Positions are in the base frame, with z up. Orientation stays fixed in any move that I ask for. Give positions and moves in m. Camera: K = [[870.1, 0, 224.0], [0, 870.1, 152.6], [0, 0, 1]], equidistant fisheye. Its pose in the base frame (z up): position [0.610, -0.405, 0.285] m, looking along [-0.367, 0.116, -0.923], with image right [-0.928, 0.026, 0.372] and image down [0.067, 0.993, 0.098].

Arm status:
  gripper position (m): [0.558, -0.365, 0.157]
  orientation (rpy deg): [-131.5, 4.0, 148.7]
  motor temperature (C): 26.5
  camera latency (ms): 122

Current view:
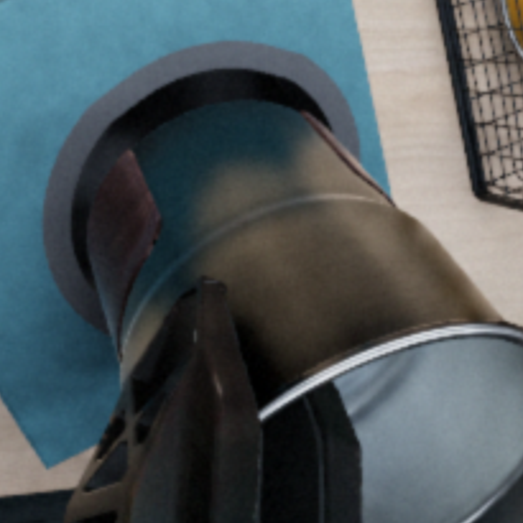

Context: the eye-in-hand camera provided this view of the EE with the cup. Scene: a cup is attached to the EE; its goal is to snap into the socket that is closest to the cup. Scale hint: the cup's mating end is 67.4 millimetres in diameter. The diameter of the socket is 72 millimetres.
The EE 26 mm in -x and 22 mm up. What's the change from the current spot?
[-0.026, 0.000, 0.022]

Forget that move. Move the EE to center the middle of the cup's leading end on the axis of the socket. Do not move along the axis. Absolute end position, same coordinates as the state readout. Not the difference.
[0.557, -0.365, 0.157]
